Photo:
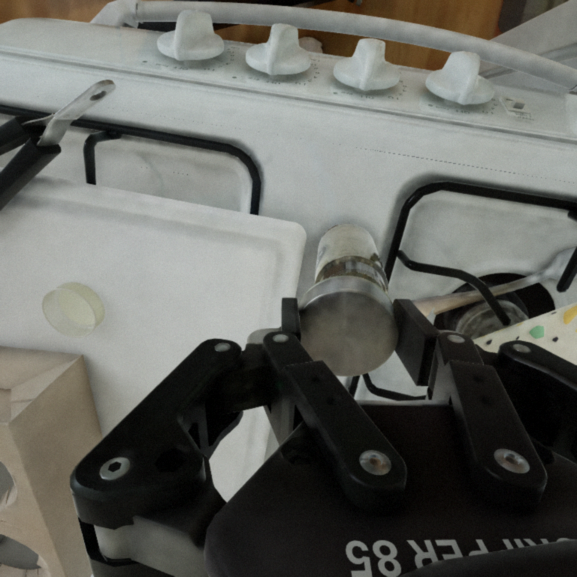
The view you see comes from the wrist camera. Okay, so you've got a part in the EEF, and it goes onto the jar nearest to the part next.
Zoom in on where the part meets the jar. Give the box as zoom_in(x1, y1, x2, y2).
zoom_in(240, 180, 460, 400)
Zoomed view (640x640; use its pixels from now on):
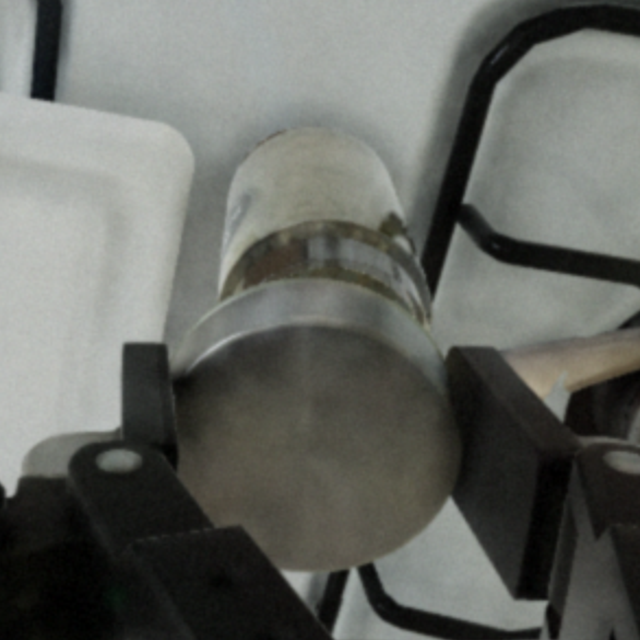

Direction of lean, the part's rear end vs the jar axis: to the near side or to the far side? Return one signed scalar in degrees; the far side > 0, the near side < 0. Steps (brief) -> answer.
Leading end at (304, 407)
10 mm back along its center line: (306, 441)
If it were straight, that would be at (306, 440)
The difference has a component of 1.0 px to the far side
At about 5.74 px/mm, that's 1.0 / 5.74 = 0.2 mm
Its rear end leans asin(0.2 / 10) = 1° that way, so its leading end points to the near side
Final answer: 1

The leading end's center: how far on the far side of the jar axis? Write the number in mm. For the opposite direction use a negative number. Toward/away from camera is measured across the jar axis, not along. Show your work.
Leading end at (304, 407), jar at (327, 354)
Gap along the axis ≈ 32.2 mm
Pushed straight on, it lands at (298, 320)
Its miss has a component of 36.1 px to the near side
Scale that way ≈ 4.81 px/mm
Offset = 36.1 / 4.81 = 7.5 mm
Final answer: -7.5
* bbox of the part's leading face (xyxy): [161, 275, 452, 524]
